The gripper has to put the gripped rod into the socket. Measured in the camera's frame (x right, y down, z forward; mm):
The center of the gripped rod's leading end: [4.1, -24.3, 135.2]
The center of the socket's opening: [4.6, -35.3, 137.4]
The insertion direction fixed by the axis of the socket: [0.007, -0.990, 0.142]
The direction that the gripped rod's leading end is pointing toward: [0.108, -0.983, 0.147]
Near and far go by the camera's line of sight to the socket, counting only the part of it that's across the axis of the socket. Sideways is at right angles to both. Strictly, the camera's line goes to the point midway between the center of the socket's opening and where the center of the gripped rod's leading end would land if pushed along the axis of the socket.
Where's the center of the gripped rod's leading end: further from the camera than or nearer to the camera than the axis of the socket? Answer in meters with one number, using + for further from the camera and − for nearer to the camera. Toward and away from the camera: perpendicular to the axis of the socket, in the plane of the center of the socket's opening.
-0.0006
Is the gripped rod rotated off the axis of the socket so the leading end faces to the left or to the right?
right
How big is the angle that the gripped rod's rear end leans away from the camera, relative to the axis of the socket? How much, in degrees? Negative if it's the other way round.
-1
